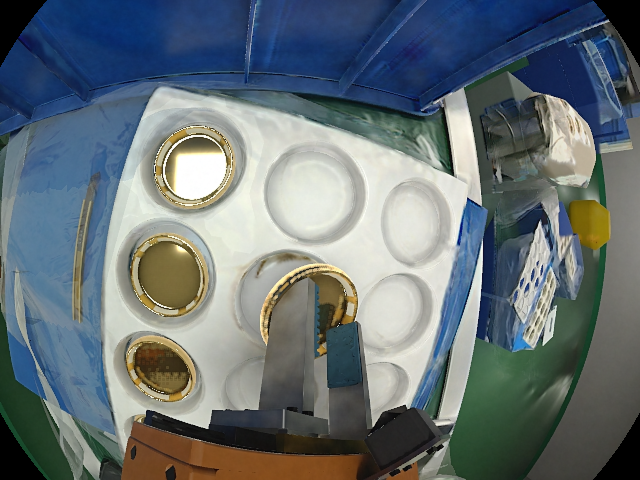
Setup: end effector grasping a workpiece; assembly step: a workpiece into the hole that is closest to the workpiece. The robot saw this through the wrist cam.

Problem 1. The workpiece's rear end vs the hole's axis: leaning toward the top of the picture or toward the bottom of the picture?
down
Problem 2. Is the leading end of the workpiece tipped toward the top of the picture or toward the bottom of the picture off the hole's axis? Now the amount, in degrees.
up, 11°
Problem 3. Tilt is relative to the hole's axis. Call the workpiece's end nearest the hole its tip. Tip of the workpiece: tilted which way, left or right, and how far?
16° to the left
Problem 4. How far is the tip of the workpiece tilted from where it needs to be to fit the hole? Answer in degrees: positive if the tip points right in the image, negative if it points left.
-16°
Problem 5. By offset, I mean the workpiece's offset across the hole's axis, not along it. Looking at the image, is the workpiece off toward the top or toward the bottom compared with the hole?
It's off toward the top of the image.
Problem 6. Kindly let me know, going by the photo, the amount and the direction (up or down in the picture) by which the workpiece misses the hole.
Up, 4 mm
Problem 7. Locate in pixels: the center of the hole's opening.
(290, 303)
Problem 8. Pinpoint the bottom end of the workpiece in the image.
(308, 311)
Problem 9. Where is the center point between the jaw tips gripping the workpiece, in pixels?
(321, 311)
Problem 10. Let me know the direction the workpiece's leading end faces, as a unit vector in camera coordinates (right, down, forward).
[-0.52, -0.22, 0.82]
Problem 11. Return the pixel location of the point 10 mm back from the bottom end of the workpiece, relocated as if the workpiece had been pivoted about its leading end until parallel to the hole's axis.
(312, 317)
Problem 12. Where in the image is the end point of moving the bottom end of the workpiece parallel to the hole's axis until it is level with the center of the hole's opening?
(297, 297)
